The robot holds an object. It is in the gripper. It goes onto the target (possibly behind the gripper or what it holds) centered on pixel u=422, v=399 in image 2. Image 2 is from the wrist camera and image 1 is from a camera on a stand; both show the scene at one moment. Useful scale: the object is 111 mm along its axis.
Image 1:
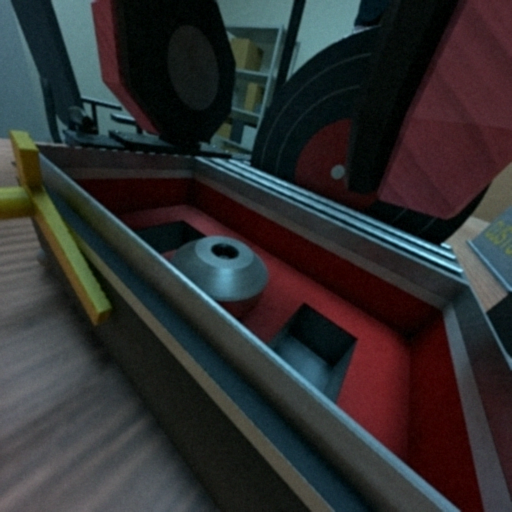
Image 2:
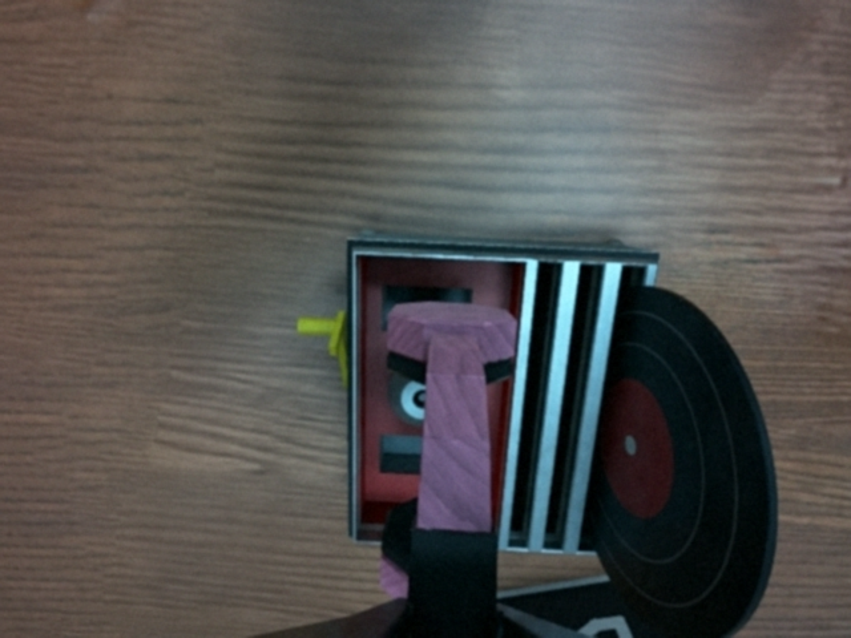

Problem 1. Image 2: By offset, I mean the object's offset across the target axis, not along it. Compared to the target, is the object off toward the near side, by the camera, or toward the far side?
Toward the near side, 3.0 mm.

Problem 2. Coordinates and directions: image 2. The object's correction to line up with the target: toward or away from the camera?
Away

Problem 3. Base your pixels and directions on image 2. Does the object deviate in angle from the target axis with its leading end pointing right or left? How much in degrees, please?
right, 1°

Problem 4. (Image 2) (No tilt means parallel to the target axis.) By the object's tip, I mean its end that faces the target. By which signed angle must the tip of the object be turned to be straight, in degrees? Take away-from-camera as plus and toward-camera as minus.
-5°

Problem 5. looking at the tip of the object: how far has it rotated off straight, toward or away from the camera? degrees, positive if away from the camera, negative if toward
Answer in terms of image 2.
+5°
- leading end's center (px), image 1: [255, 159]
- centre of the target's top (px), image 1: [225, 251]
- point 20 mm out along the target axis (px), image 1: [235, 200]
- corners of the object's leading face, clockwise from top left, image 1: [138, 129], [182, 136], [442, 207], [453, 222]
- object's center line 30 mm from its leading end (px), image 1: [276, 36]
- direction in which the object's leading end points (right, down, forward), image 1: [-0.19, 0.85, 0.50]
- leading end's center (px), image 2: [443, 425]
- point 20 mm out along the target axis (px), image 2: [421, 418]
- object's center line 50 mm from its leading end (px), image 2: [444, 491]
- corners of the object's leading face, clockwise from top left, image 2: [424, 301], [476, 303], [460, 538], [413, 535]
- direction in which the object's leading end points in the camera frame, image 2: [0.03, -0.17, 0.98]
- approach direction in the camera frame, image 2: [0.03, -0.25, 0.97]
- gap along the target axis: 32.2 mm
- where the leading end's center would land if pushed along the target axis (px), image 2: [442, 394]
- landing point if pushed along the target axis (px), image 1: [235, 240]

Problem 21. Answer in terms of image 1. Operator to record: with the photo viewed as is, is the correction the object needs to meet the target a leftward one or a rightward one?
Leftward

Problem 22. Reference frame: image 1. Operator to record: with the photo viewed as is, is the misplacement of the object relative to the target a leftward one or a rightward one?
Rightward
